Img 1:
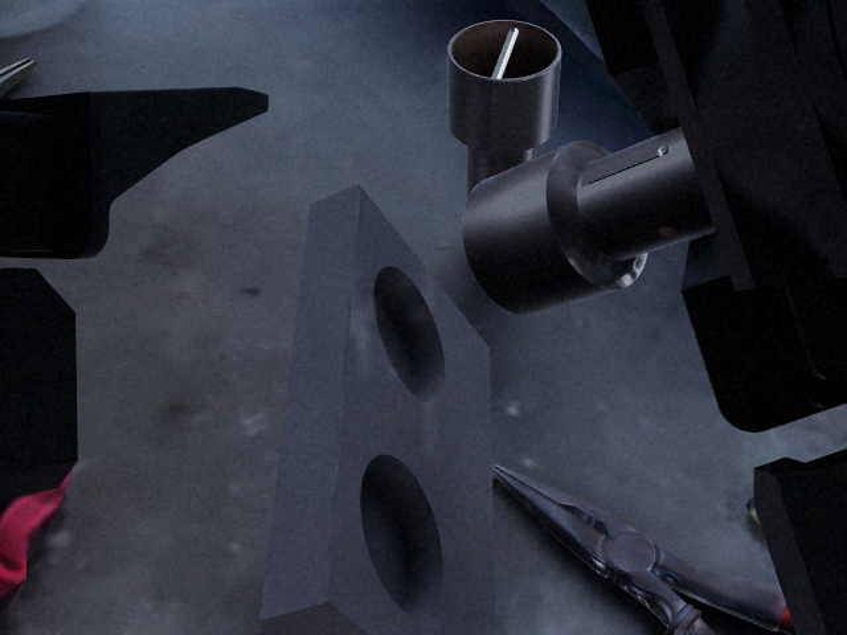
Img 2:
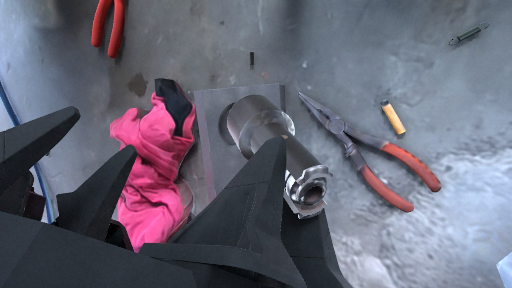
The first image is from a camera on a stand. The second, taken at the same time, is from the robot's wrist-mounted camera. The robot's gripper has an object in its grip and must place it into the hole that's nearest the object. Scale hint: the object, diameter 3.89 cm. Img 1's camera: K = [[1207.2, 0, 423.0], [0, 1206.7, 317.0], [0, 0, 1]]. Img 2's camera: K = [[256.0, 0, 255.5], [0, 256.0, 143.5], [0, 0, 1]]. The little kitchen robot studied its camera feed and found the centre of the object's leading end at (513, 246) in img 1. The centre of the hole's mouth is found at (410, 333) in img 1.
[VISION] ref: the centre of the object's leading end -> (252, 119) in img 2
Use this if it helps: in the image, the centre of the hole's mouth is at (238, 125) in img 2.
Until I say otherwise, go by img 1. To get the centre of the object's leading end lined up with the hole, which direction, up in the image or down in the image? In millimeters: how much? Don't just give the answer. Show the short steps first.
Leading end at (513, 246), hole at (410, 333)
Gap along the axis ≈ 37.4 mm
Pushed straight in, it lands at (394, 290)
Its miss has a component of 46.3 px up in the image
Scale that way ≈ 3.54 px/mm
Offset = 46.3 / 3.54 = 13.1 mm
=> 13.1 mm down
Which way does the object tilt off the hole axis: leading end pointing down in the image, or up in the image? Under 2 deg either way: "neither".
neither
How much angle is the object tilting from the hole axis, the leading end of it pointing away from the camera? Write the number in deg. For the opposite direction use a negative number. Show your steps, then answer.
If it were straight, the object would be seen about 73° from end-on
It's seen about 49° from end-on
Its rear end leans 73 - 49 = 24° closer to the camera, so its leading end points farther from the camera
=> 24
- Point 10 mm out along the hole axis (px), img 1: (441, 322)
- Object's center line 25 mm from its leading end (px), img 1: (582, 220)
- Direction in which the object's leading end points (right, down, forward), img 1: [-0.66, 0.22, 0.72]
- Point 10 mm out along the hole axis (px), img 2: (244, 125)
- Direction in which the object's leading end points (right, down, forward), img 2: [-0.33, -0.47, 0.82]
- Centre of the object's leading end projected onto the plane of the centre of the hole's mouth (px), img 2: (227, 117)
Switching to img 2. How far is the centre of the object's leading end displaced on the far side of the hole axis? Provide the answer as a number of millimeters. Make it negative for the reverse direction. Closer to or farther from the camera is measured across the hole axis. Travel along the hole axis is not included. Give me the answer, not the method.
-11.7
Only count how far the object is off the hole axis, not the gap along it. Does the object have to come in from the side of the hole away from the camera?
No
